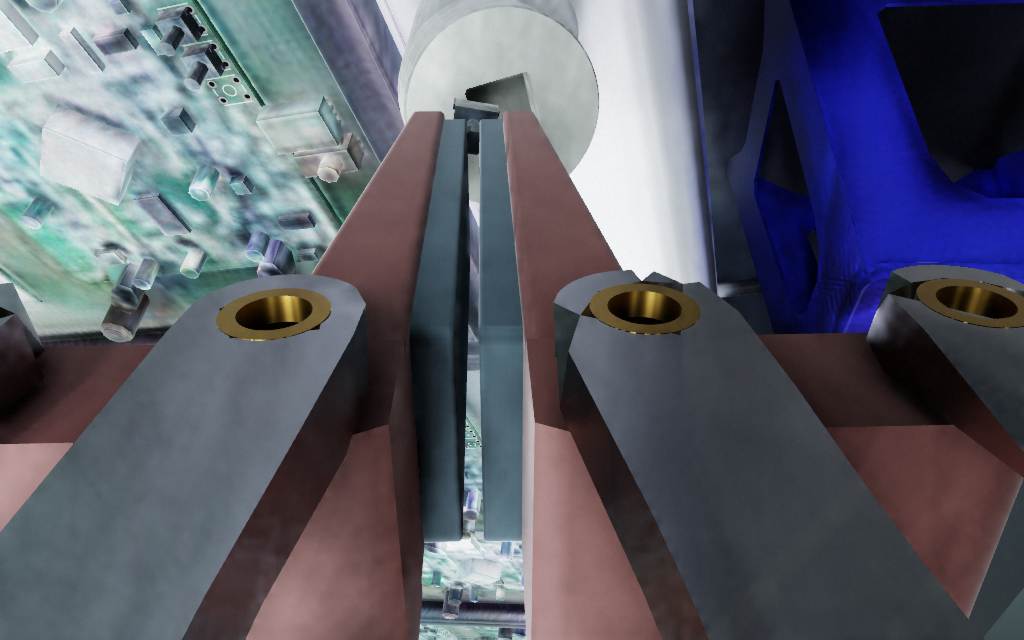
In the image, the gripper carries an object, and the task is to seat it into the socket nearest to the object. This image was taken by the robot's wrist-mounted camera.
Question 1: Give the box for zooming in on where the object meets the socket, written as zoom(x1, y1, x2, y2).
zoom(330, 0, 590, 260)
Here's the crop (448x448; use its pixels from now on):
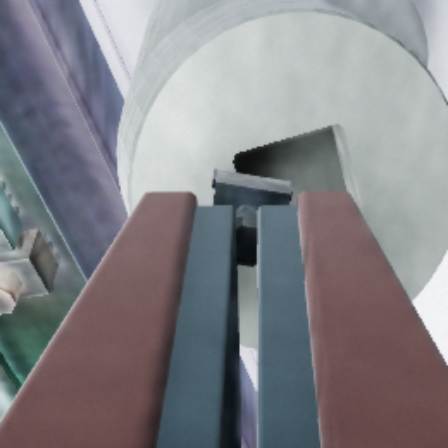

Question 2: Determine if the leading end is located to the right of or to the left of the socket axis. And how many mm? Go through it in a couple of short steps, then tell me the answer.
Leading end at (248, 205), socket at (300, 192)
Gap along the axis ≈ 6.2 mm
Pushed straight in, it lands at (237, 189)
Its miss has a component of 62.7 px left
Scale that way ≈ 11.2 px/mm
Offset = 62.7 / 11.2 = 5.6 mm
So: left, 5.6 mm

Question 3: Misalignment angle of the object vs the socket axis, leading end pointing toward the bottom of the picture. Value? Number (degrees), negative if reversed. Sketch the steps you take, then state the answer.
Leading end at (248, 205)
10 mm back along its center line: (247, 244)
If it were straight, that would be at (267, 234)
The difference has a component of 8.8 px toward the bottom of the picture
At about 12.87 px/mm, that's 8.8 / 12.87 = 0.7 mm
Its rear end leans asin(0.7 / 10) = 4° that way, so its leading end points toward the top of the picture
So: -4

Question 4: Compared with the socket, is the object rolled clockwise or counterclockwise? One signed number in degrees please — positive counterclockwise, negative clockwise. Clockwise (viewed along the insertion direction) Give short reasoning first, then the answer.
Across its leading end, its midline runs from (209, 199) to (286, 211)
Matched to the socket, that would run from (210, 215) to (285, 196)
So it's rolled about 23° clockwise
So: -23

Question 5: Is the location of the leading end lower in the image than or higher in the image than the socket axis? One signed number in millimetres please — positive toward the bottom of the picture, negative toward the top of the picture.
-0.5

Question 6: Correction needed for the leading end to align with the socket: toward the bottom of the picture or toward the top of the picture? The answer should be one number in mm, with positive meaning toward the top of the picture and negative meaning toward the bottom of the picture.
-0.5

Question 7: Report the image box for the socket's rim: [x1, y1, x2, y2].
[231, 121, 367, 260]

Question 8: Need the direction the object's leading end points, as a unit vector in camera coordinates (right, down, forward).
[-0.04, -0.52, 0.85]
